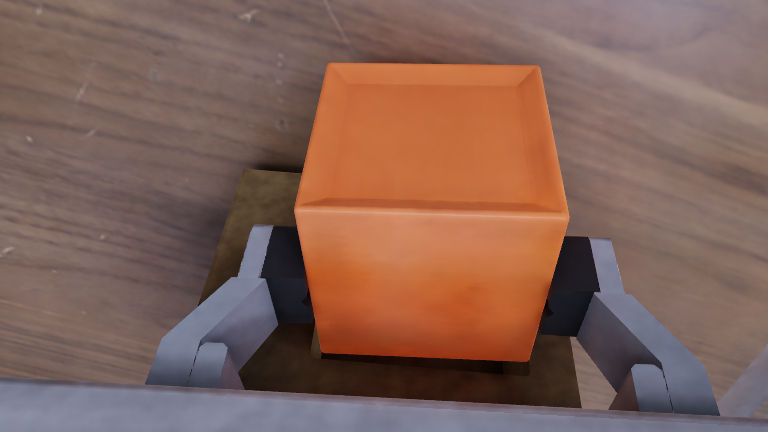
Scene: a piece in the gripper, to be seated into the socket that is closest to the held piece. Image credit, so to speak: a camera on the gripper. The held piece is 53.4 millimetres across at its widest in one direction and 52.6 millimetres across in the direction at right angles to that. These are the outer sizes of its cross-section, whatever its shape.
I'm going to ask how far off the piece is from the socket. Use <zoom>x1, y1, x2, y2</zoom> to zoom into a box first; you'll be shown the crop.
<zoom>250, 10, 660, 420</zoom>
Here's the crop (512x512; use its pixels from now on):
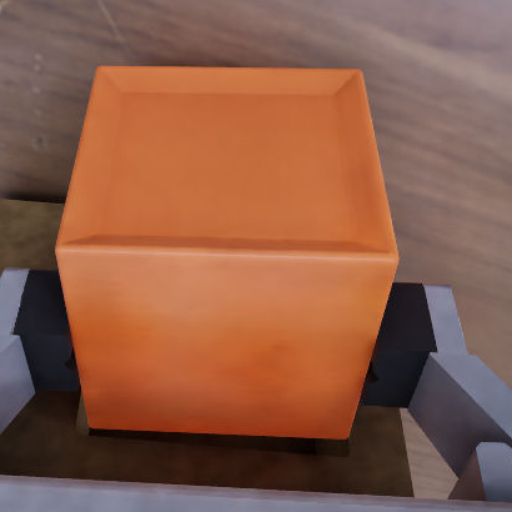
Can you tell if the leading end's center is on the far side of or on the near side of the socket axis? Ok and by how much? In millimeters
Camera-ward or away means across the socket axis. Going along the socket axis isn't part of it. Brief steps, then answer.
Leading end at (219, 334), socket at (215, 337)
Gap along the axis ≈ 5.3 mm
Pushed straight in, it lands at (217, 348)
Its miss has a component of 10.2 px to the near side
Scale that way ≈ 3.39 px/mm
Offset = 10.2 / 3.39 = 3.0 mm
Answer: near side, 3.0 mm
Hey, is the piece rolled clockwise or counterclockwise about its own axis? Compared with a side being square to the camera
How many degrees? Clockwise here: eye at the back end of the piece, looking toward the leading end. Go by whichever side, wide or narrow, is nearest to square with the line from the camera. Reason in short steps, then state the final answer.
Across its leading end, its midline runs from (103, 330) to (337, 338)
Square to the camera, that would run from (103, 328) to (337, 339)
So it's rolled about 1° counterclockwise
Answer: counterclockwise, 1 degree
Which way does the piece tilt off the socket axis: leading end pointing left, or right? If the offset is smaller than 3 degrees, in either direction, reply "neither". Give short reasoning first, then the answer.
Leading end at (219, 334)
50 mm back along its center line: (226, 164)
If it were straight, that would be at (248, 165)
The difference has a component of 21.8 px left
At about 5.54 px/mm, that's 21.8 / 5.54 = 3.9 mm
Its back end leans asin(3.9 / 50) = 4° that way, so its leading end points right
Answer: right
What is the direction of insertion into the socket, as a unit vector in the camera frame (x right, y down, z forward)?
[-0.05, 0.68, 0.73]
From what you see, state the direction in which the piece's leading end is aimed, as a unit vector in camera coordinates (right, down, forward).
[0.03, 0.69, 0.73]
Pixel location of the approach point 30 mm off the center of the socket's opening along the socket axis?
(229, 249)
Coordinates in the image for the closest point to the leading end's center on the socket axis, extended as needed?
(217, 323)
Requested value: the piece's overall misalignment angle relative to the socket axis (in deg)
5 degrees
